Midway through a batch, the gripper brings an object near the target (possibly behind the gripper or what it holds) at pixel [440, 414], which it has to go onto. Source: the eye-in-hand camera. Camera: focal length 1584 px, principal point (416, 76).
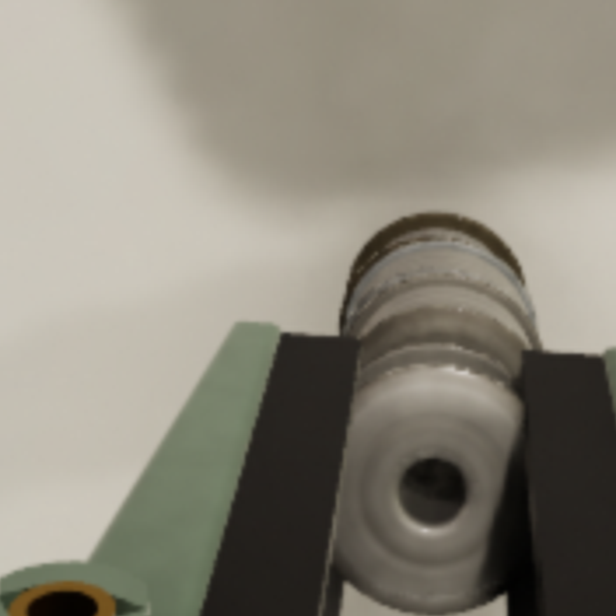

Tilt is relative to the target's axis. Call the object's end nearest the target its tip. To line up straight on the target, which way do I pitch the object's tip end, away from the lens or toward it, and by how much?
Toward the lens, 10°
